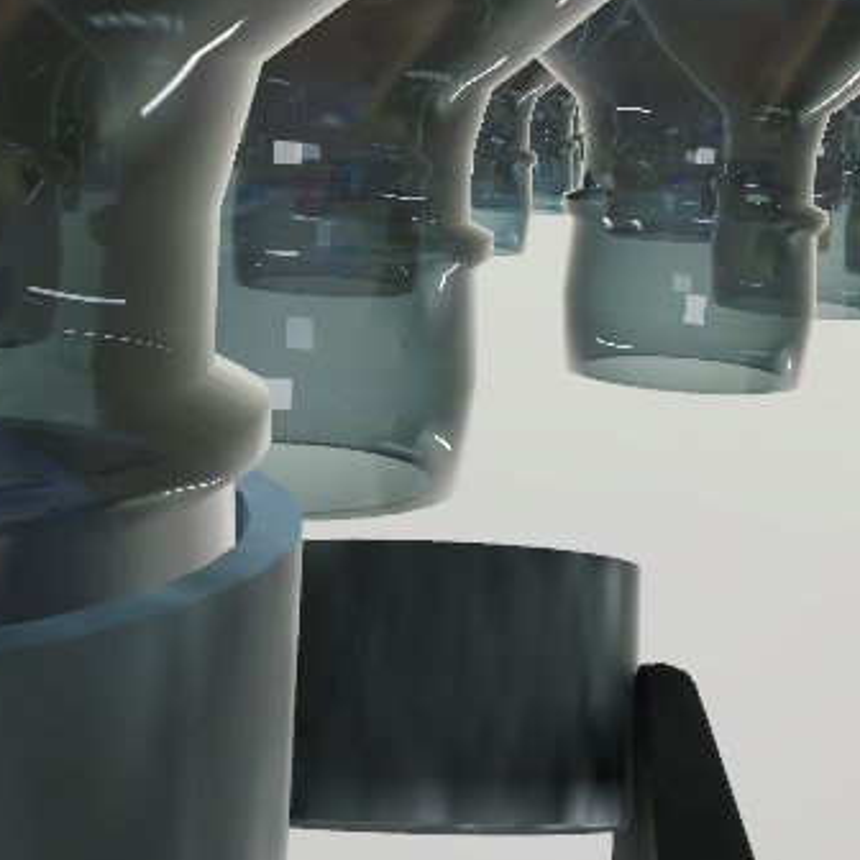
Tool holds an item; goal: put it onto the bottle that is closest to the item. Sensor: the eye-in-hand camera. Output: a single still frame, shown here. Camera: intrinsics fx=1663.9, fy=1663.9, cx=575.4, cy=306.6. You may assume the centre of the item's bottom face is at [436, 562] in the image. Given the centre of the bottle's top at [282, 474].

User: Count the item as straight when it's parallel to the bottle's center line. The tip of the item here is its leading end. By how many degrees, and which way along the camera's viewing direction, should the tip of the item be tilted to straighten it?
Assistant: 21.2° toward the camera
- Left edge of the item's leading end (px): [229, 552]
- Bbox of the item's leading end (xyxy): [231, 539, 638, 580]
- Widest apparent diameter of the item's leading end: 408 px
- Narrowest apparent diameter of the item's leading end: 39 px
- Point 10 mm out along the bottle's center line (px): [275, 617]
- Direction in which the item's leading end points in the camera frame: [0.03, -0.97, 0.24]
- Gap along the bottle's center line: 5.5 mm
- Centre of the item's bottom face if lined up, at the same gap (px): [278, 553]
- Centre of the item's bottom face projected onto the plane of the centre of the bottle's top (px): [441, 483]
